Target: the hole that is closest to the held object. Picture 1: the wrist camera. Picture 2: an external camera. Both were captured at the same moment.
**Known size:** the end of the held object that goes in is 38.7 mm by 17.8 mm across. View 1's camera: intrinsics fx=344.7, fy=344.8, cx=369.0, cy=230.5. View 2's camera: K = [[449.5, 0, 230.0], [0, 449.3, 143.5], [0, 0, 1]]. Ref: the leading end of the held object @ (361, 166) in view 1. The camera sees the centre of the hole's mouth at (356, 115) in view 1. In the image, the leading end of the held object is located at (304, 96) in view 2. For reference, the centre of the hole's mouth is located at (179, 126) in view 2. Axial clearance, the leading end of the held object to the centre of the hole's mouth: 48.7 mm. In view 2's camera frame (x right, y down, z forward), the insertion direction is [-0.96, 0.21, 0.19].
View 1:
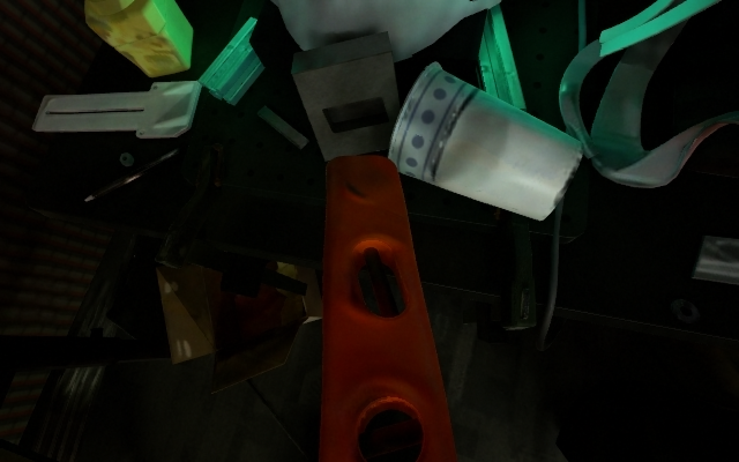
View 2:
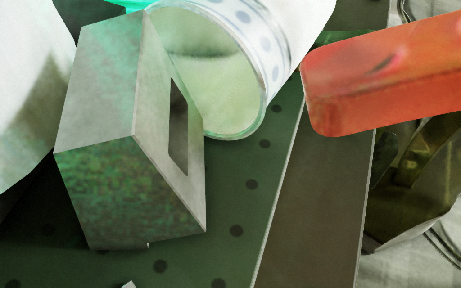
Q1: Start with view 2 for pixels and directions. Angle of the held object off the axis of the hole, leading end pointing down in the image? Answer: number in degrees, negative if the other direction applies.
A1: 0
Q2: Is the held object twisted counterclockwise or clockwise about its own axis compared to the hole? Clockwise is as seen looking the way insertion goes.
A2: clockwise
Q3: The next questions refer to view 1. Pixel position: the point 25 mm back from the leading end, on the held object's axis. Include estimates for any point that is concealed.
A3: (364, 199)
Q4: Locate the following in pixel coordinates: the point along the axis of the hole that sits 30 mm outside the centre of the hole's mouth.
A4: (358, 145)
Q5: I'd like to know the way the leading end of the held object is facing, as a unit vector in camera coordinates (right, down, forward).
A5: [-0.08, -0.78, 0.62]
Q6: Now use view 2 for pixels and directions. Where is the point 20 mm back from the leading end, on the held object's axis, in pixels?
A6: (359, 82)
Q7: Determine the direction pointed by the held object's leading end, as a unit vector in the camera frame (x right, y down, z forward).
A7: [-0.96, 0.22, 0.18]
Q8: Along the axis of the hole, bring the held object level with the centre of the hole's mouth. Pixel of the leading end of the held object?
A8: (179, 125)
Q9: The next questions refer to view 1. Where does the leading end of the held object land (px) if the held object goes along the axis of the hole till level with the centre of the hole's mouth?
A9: (357, 115)
